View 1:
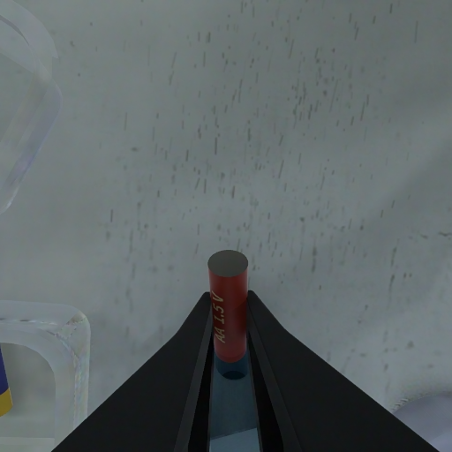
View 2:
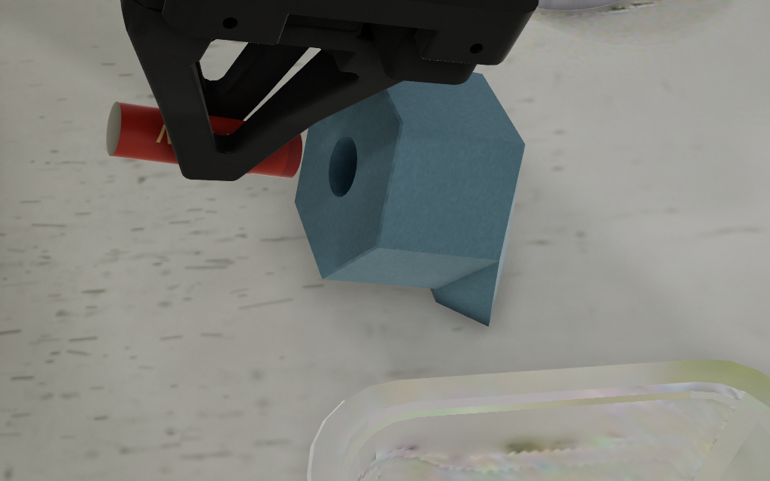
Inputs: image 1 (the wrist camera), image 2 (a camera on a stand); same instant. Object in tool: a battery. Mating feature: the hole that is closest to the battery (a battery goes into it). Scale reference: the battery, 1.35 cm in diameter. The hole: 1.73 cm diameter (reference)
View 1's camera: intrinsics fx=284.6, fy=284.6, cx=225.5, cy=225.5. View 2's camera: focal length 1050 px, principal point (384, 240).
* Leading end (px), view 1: (230, 349)
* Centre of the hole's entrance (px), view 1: (233, 361)
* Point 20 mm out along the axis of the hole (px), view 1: (233, 335)
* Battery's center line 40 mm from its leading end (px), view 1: (228, 282)
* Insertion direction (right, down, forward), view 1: [0.02, 0.83, 0.56]
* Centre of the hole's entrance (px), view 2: (342, 166)
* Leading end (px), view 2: (295, 154)
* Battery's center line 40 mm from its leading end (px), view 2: (150, 133)
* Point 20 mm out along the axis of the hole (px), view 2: (276, 156)
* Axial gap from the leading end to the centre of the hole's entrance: 16.4 mm
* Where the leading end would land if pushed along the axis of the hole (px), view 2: (349, 162)
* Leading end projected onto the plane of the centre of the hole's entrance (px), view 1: (230, 369)
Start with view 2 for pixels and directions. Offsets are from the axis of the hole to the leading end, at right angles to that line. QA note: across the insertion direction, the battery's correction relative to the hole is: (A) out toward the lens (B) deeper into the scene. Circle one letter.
B
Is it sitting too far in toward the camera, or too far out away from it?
Too far in toward the camera
